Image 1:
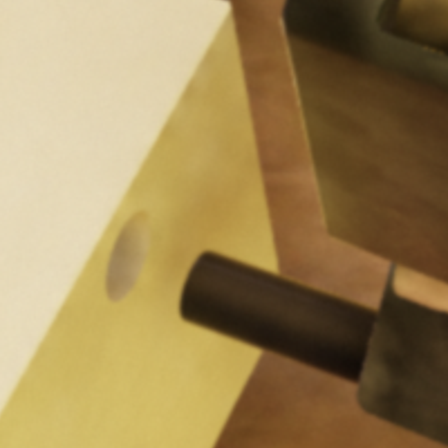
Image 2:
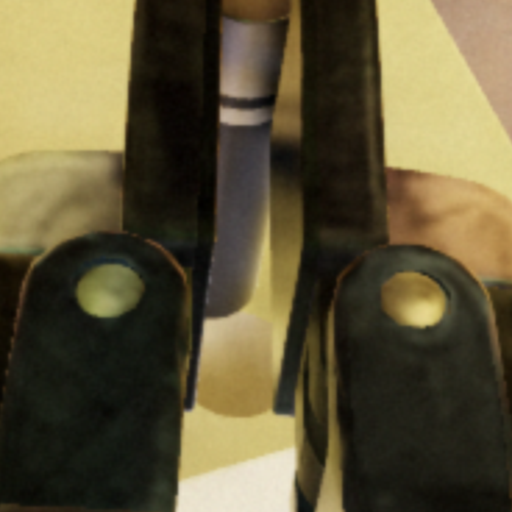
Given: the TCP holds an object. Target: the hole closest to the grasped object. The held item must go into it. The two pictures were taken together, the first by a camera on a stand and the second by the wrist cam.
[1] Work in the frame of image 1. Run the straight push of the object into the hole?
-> Not yet. Swing the object's rear end 2.2 deg toward the viewer, pivoting on its leading end. Shift the object 5.9 mm toward the viewer. Then push it straight in.

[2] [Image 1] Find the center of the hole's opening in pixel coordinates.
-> (128, 256)

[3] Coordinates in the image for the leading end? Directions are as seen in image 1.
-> (193, 284)

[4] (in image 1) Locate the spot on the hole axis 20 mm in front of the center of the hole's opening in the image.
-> (266, 304)

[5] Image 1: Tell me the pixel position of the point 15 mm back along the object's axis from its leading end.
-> (297, 321)

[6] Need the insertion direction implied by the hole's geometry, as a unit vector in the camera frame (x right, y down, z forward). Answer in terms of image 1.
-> [-0.89, -0.31, 0.33]

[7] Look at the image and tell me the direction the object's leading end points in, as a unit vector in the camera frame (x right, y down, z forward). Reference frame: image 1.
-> [-0.90, -0.33, 0.29]

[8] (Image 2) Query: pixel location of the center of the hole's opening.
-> (235, 363)

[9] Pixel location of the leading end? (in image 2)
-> (206, 281)

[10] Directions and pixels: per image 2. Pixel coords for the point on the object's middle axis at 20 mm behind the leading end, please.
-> (226, 153)

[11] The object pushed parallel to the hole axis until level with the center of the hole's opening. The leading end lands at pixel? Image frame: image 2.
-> (198, 324)

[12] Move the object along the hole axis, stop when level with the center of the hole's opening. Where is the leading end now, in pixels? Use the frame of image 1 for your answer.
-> (142, 266)

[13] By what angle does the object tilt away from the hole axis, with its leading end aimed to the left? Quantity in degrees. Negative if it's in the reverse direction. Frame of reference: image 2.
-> -1.5

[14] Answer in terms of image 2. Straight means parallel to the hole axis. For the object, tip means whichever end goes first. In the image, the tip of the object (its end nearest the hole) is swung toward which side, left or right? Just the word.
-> right
